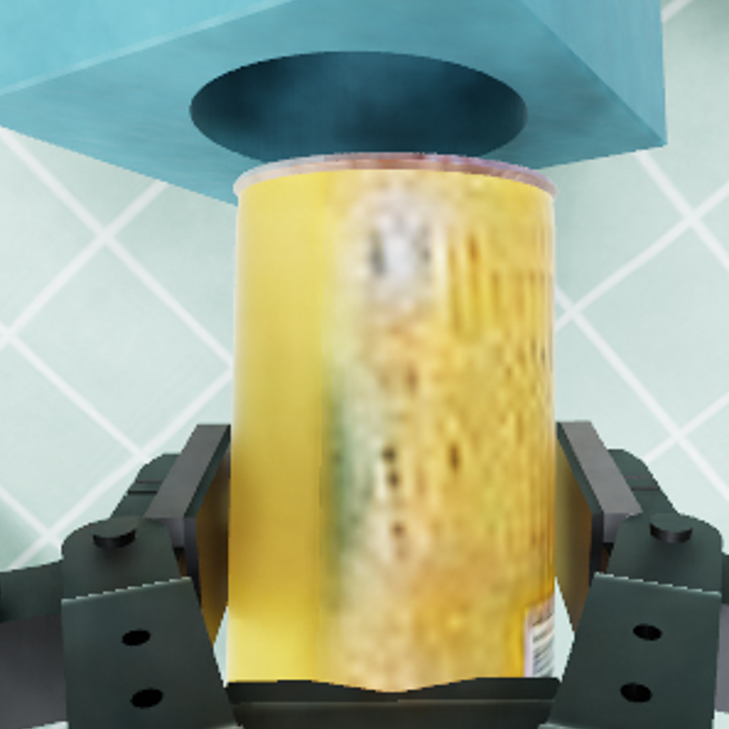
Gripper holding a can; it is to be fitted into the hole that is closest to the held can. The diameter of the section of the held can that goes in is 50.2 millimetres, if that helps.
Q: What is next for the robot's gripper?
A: Swing the can's back end 5.6 deg towards the camera, pivoting on its leading end. Shift the can 5.6 mm left and 1.3 mm towards the camera. Then guide it straight in.
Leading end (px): x=396, y=188
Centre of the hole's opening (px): x=360, y=122
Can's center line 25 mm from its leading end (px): x=395, y=347
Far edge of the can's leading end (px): x=394, y=215
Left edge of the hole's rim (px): x=192, y=122
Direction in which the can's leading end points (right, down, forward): [0.01, -1.00, 0.03]
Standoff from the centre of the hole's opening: 10.2 mm
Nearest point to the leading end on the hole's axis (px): x=360, y=186
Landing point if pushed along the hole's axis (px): x=396, y=126
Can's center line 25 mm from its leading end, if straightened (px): x=397, y=346
